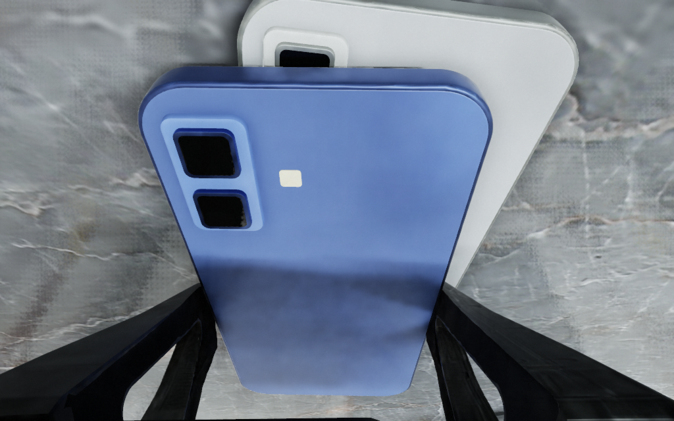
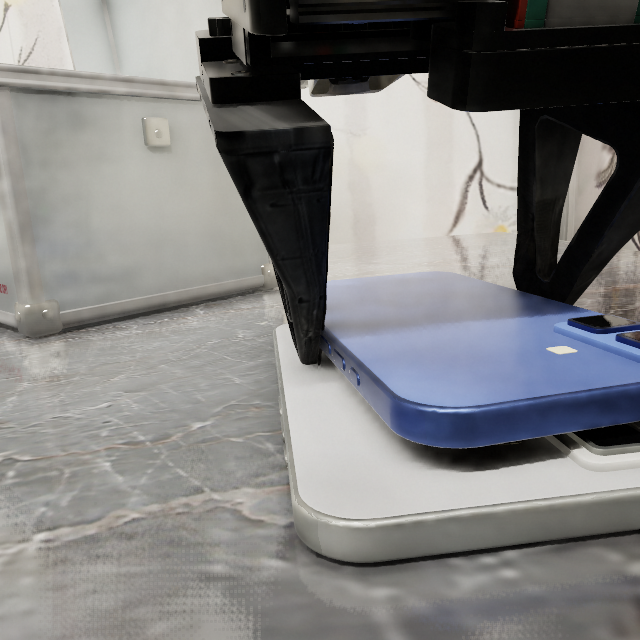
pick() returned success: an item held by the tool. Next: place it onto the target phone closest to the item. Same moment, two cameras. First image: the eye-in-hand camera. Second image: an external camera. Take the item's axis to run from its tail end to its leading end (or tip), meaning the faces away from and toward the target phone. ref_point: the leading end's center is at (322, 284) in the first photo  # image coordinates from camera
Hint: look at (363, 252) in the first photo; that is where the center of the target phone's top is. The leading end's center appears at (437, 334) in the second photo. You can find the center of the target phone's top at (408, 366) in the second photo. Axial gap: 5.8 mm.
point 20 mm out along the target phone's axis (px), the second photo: (405, 295)
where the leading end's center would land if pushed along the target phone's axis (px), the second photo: (437, 353)
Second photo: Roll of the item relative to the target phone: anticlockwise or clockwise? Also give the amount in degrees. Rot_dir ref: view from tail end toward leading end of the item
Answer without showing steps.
anticlockwise, 6°
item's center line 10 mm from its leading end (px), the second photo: (436, 300)
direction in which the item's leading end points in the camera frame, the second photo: [0.06, 0.97, 0.22]
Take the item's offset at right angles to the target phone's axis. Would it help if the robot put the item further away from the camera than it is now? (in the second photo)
No
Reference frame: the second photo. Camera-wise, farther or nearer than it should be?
Farther
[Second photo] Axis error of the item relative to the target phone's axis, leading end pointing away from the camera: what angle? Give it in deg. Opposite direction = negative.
0
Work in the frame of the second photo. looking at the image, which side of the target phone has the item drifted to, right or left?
right
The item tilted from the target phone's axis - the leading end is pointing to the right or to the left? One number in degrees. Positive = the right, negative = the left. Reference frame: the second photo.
0
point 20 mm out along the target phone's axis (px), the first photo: (365, 308)
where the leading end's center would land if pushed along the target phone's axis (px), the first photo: (323, 269)
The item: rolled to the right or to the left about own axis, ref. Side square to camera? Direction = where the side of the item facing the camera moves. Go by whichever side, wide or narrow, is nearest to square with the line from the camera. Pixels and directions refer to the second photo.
right
